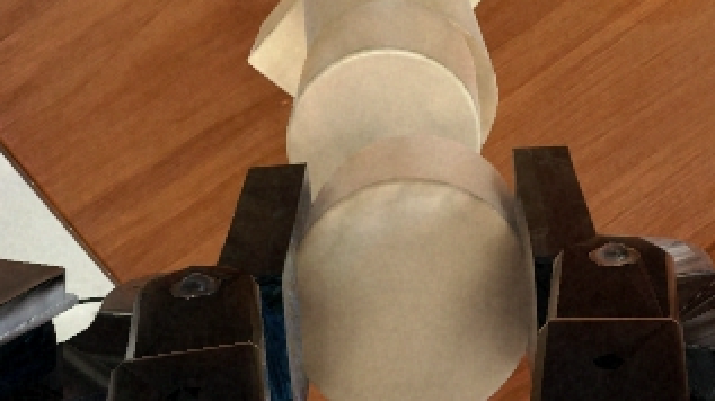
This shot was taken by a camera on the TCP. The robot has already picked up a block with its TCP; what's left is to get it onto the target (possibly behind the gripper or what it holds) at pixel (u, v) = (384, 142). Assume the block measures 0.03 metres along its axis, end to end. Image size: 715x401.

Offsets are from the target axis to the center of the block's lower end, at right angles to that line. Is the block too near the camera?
No

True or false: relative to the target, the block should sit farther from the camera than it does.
False

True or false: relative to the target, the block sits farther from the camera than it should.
True

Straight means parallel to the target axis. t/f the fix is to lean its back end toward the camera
false

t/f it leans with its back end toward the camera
true

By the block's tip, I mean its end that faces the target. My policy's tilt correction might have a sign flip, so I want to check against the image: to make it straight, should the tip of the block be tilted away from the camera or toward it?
The tip should be tilted toward the camera.

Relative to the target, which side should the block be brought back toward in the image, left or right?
Left

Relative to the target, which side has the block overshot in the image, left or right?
Right
